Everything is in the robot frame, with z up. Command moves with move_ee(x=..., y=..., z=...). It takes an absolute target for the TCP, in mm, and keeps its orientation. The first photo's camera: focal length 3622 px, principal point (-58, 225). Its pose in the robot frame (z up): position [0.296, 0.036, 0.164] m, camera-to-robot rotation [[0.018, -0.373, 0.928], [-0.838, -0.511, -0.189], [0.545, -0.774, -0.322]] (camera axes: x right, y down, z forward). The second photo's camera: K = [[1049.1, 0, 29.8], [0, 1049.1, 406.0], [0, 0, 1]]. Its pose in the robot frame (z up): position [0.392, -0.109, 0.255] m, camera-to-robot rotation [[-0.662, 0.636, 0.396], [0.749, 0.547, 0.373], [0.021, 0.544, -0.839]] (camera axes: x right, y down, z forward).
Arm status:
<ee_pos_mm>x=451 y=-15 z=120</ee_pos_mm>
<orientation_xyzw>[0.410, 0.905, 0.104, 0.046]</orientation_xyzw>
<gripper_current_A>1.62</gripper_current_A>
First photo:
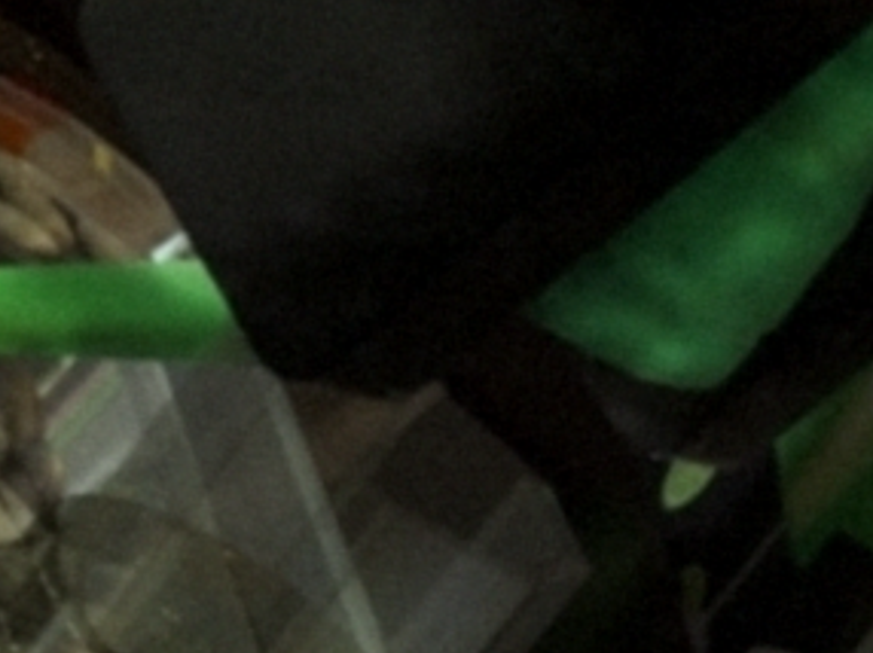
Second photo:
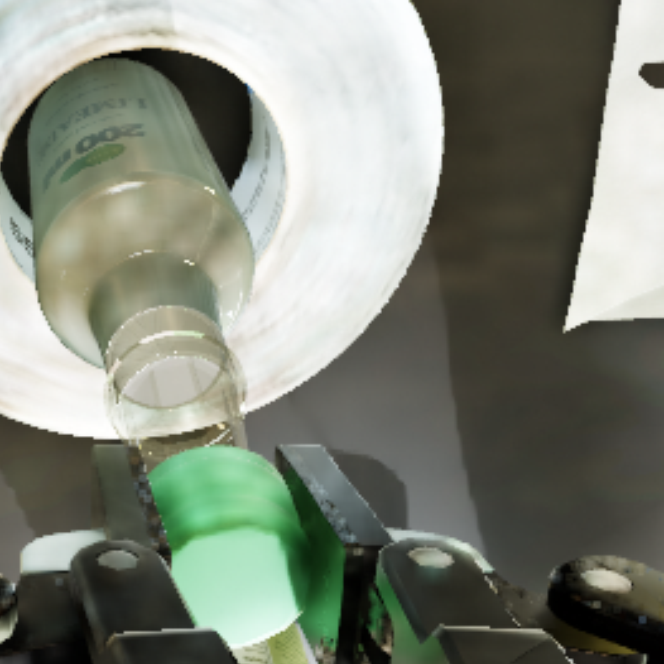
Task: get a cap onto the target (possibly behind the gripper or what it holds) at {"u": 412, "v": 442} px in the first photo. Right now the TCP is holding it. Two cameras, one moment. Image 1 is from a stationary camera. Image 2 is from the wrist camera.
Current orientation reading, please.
[0.410, 0.905, 0.104, 0.046]
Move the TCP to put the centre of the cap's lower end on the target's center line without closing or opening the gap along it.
move_ee(x=450, y=-18, z=120)
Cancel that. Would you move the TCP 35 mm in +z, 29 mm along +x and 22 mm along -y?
move_ee(x=480, y=-37, z=155)
